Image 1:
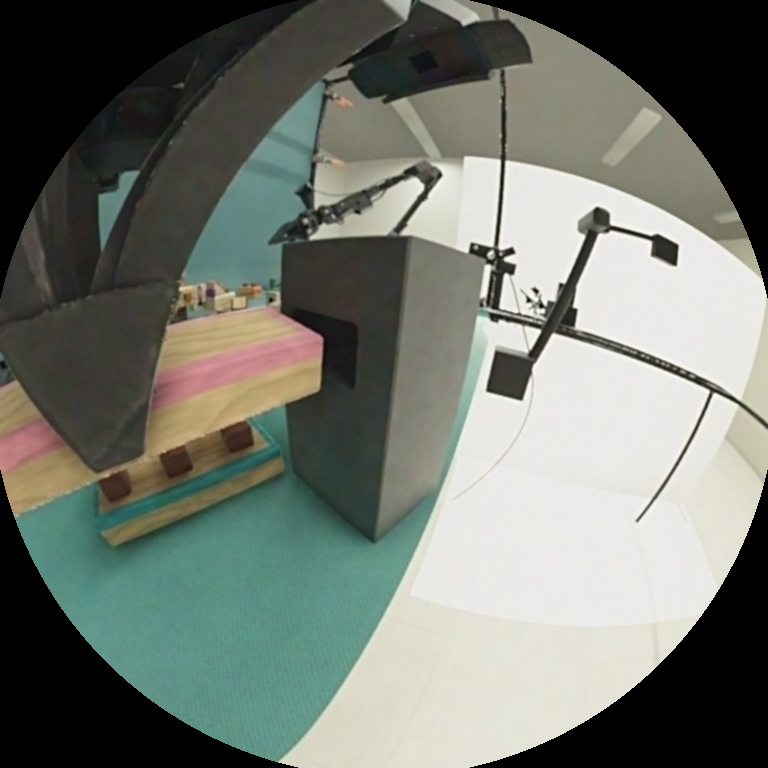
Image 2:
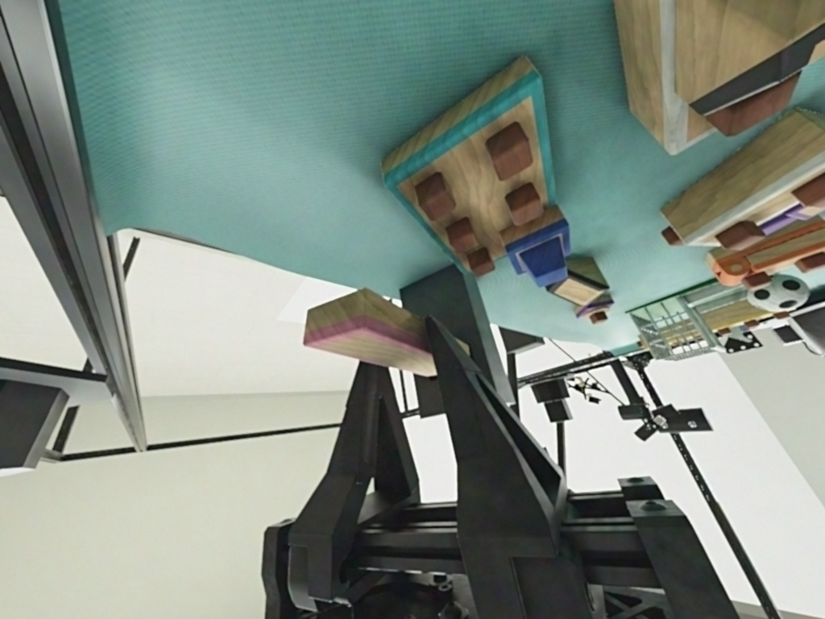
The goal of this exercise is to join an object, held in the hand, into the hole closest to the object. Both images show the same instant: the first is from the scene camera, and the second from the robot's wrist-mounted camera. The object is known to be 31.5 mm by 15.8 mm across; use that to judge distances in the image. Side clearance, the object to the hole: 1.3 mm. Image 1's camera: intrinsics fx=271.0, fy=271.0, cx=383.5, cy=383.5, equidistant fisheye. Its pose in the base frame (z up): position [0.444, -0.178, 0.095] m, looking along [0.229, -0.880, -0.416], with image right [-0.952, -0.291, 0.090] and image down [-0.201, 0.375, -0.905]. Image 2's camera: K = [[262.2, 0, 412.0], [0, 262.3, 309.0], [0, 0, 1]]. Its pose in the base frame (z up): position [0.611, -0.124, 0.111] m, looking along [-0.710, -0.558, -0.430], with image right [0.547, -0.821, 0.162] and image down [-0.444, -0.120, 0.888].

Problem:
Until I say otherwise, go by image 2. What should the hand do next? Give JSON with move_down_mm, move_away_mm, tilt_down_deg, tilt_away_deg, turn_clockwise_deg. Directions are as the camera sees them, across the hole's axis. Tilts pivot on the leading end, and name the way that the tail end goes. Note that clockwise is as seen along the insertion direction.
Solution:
{"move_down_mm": 0.3, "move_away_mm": 2.2, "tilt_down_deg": 1, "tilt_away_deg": -1, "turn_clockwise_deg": -7}

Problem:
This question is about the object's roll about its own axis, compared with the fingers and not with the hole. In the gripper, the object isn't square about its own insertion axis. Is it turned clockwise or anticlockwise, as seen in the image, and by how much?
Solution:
clockwise, 7.4°

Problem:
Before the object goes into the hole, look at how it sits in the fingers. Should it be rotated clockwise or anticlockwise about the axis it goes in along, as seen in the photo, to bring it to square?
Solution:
It should be rotated anticlockwise.
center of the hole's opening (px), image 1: (318,343)
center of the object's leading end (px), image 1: (291,343)
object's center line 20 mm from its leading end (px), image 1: (226,361)
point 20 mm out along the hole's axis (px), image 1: (257,357)
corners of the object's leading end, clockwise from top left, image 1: (267,304), (325,336), (322,392), (268,349)
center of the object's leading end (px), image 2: (447,360)
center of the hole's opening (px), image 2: (449,361)
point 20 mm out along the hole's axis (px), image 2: (435,357)
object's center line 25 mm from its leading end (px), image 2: (428,353)
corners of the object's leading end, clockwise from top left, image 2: (425,352), (468,344), (472,369), (426,376)
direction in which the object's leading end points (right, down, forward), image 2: [0.53, 0.31, 0.79]
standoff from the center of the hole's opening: 8.3 mm
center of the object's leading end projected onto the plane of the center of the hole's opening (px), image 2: (452,362)
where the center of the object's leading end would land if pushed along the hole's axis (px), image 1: (314,339)
